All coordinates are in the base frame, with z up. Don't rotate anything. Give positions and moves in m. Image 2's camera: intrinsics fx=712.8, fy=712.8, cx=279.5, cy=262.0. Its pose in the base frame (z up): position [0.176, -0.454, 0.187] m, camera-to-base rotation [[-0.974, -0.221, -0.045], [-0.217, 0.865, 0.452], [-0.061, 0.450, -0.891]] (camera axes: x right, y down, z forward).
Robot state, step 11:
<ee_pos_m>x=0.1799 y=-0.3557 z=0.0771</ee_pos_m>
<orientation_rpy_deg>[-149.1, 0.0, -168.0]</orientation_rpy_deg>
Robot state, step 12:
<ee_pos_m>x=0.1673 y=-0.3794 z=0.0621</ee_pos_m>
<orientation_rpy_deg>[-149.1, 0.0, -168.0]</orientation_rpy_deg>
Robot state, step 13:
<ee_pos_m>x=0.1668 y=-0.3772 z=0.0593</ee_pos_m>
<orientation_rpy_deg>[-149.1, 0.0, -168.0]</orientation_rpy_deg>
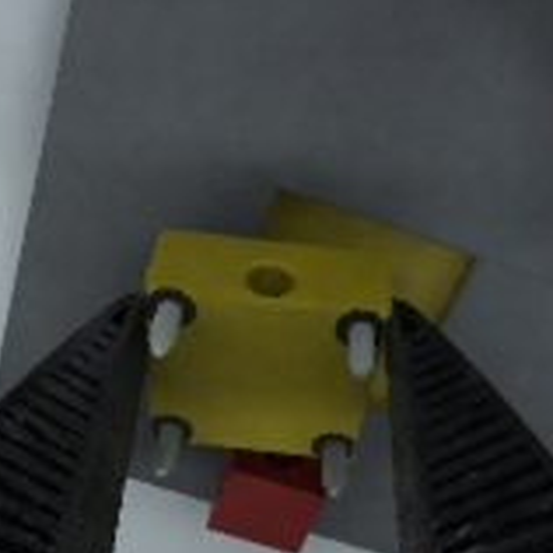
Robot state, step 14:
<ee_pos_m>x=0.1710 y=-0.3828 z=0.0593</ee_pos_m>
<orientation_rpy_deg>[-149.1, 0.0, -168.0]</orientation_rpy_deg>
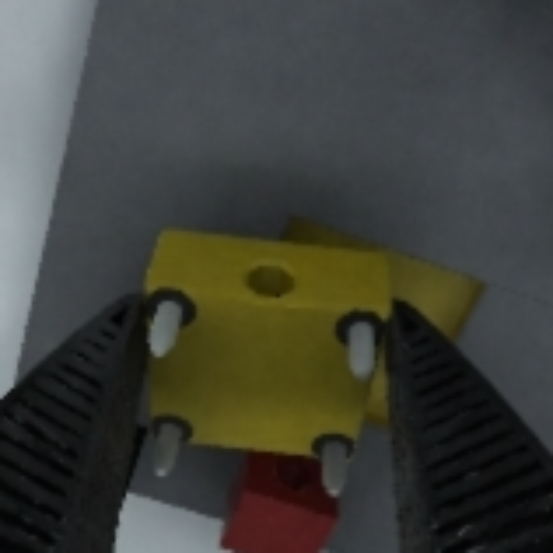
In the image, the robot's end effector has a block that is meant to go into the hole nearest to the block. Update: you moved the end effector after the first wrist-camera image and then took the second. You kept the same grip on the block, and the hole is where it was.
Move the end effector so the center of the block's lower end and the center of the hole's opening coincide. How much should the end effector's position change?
x=-0.0208 y=0.0033 z=-0.0069
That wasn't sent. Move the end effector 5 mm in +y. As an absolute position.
x=0.1710 y=-0.3778 z=0.0593
